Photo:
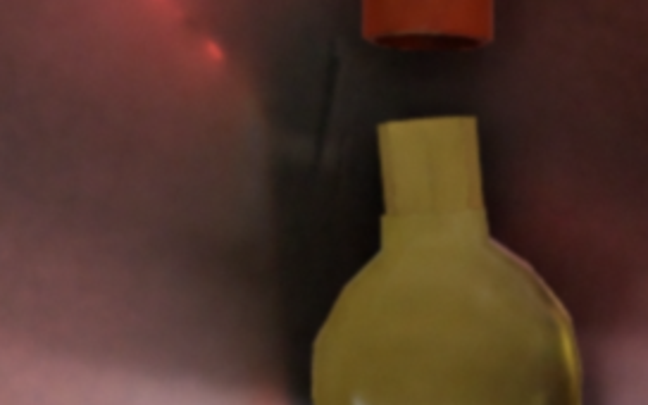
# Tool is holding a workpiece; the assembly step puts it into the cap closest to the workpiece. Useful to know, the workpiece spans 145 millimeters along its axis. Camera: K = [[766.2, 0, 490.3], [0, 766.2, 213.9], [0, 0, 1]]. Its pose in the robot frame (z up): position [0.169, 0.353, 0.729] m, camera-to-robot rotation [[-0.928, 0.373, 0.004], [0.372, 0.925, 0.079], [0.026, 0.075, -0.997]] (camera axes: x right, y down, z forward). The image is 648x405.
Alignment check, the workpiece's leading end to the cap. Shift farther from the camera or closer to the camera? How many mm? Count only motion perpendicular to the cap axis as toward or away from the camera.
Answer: Can't tell exactly from this view: somewhere between 10 mm closer and 1 mm farther. A closer look or another angle would help.
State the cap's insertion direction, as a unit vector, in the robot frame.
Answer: [-0.38, -0.92, 0.00]
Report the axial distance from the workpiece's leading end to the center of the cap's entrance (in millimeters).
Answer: 12 mm
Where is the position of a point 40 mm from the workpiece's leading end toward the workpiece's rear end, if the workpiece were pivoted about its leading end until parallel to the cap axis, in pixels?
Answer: (425, 363)
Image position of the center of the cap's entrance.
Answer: (428, 42)
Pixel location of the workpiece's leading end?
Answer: (426, 121)
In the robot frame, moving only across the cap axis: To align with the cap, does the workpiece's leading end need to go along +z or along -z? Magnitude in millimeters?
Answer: Hard to tell from this view: somewhere between 0 mm and 11 mm +z. A closer look or another angle would help.
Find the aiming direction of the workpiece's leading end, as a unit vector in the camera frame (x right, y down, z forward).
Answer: [-0.08, -0.99, -0.07]
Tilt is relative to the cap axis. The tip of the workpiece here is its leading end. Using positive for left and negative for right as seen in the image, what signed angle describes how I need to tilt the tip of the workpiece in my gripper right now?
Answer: -5°
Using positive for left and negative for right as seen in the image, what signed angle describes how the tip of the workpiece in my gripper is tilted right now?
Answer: 5°
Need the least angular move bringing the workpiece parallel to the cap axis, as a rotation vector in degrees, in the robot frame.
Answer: [0, 0, -5]
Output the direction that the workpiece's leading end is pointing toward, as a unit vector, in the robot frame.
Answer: [-0.29, -0.96, -0.01]
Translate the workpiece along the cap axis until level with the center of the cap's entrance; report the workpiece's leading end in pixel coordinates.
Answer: (426, 44)
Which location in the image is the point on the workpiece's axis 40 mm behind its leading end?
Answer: (447, 362)
